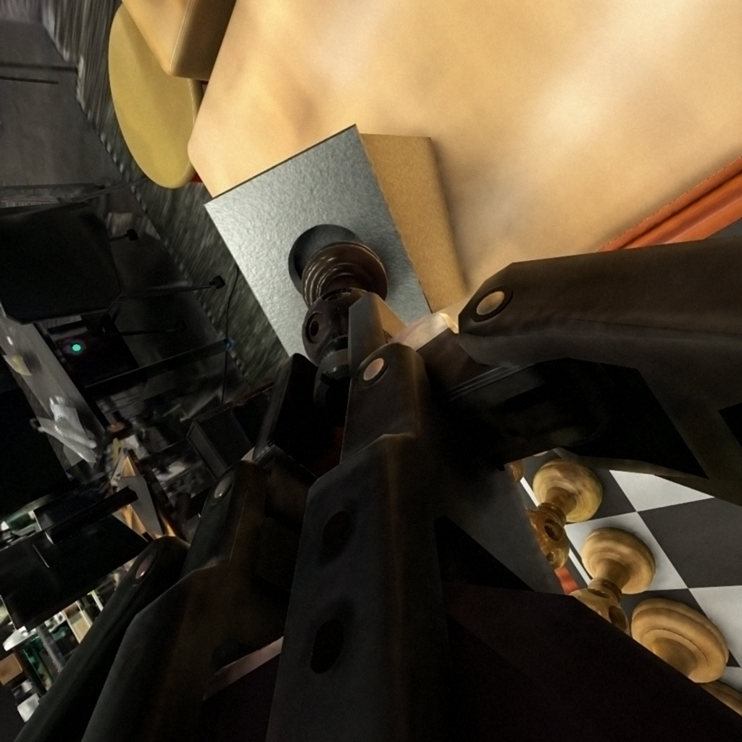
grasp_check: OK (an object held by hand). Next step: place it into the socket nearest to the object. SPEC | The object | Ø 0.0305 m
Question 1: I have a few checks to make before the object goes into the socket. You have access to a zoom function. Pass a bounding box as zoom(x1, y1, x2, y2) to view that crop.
zoom(230, 160, 420, 350)
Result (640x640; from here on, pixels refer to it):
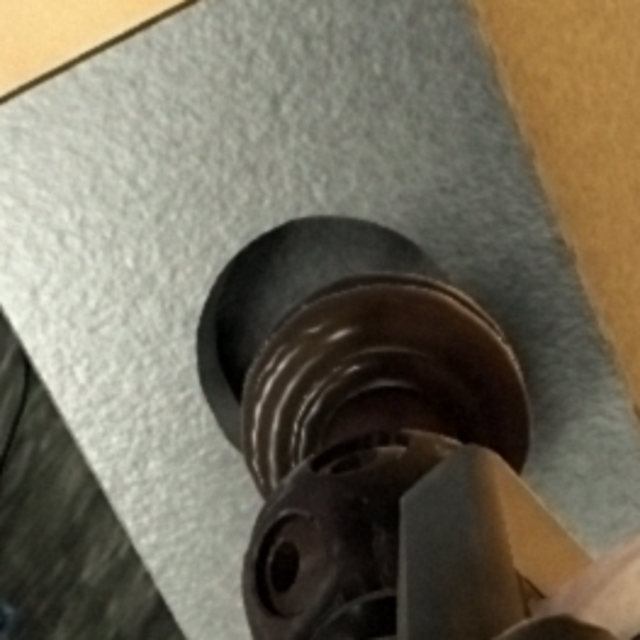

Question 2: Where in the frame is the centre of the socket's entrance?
(334, 360)

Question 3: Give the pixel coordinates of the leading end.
(384, 406)

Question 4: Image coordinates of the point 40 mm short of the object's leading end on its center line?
(396, 559)

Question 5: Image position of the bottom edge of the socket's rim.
(340, 496)

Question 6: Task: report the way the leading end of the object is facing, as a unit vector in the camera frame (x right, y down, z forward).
[-0.08, -0.51, 0.86]

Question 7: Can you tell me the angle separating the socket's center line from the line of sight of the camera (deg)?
12°

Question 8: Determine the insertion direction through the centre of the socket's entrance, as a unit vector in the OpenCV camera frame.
[0.00, -0.41, 0.91]

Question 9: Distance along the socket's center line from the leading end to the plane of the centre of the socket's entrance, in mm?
Can't tell exactly from nearly end-on: probably 0 to 11 mm. A look from the side would settle it.

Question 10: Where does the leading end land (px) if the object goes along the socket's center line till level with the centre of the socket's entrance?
(387, 393)

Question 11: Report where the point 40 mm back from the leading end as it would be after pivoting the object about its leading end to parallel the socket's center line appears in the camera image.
(356, 508)

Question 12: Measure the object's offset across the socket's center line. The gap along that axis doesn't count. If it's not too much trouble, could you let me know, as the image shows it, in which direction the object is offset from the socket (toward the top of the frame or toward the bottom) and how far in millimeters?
Toward the bottom of the frame, 3.7 mm

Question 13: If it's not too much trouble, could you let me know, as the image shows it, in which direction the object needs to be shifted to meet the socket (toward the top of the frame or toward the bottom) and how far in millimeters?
Toward the top of the frame, 3.7 mm

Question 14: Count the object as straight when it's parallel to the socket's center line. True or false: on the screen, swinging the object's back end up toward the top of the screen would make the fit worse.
False

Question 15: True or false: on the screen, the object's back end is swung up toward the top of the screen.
False

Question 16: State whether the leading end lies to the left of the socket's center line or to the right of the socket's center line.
right

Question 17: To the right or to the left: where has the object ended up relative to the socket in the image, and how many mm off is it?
To the right, 5.9 mm

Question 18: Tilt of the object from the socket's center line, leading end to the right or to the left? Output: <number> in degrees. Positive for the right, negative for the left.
-5

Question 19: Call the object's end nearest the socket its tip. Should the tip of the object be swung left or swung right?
It should be swung right.

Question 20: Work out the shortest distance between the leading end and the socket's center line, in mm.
7.0 mm
